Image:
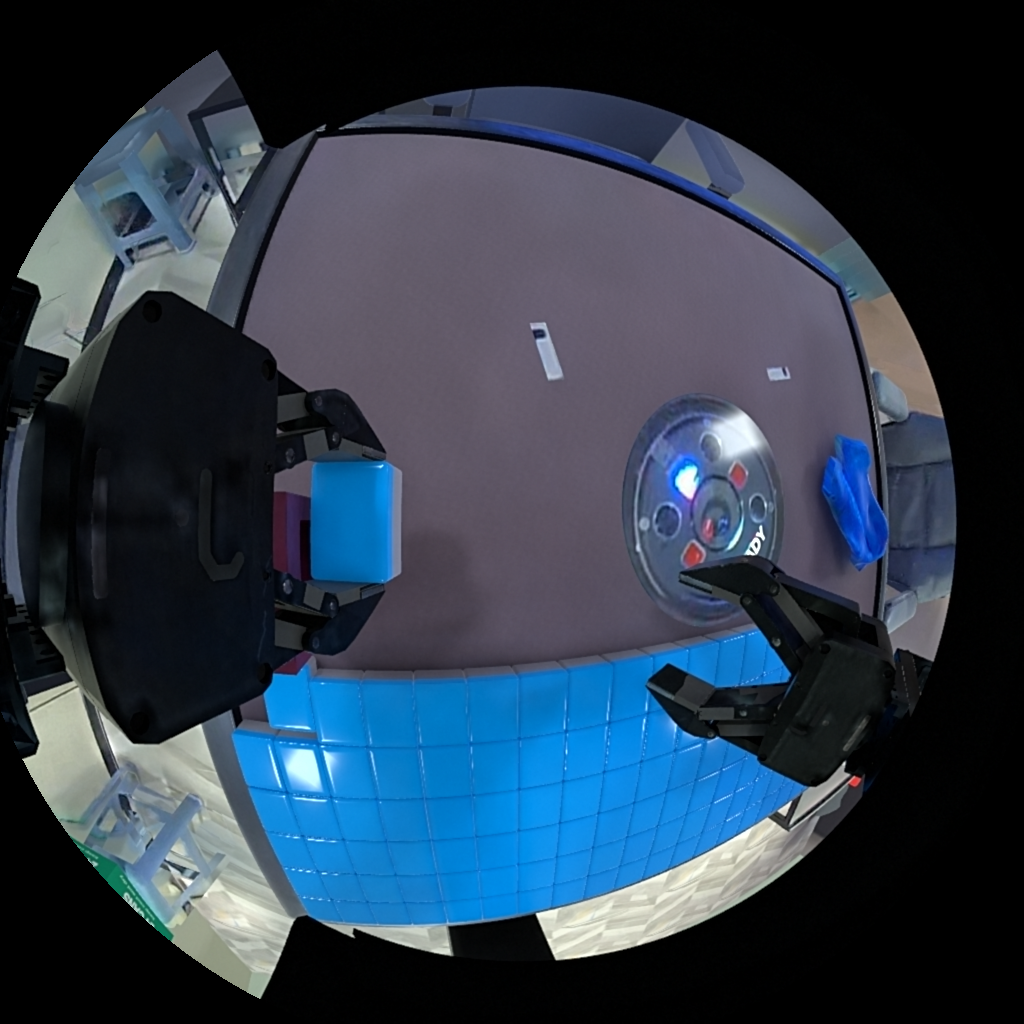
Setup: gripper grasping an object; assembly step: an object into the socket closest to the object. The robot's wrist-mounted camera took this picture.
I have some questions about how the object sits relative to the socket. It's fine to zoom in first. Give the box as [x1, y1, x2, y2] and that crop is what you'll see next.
[130, 260, 550, 680]
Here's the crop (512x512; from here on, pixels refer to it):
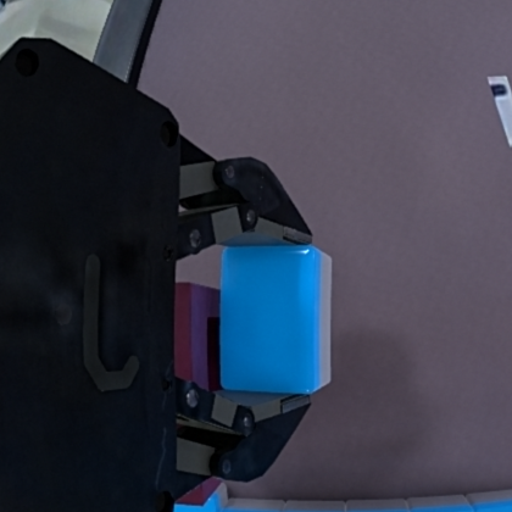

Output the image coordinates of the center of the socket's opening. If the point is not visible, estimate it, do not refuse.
(219, 385)

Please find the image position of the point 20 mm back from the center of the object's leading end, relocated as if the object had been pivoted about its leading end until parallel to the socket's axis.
(283, 318)

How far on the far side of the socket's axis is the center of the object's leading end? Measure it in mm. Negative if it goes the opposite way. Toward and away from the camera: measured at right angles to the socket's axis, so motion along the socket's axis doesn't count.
-3

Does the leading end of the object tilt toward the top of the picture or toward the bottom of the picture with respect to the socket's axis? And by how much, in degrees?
1.3° up

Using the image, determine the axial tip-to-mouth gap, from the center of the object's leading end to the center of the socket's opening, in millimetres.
7

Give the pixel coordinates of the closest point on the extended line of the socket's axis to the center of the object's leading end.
(236, 385)

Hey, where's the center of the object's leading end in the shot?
(234, 318)

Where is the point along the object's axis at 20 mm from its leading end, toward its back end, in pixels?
(281, 319)

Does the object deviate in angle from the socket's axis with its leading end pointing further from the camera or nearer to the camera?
further

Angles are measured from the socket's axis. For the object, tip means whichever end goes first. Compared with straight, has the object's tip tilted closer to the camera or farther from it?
Farther from the camera.

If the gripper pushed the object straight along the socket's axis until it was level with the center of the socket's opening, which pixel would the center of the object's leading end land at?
(217, 318)

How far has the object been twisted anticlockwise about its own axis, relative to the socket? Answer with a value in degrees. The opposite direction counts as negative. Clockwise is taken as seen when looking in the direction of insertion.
0.2
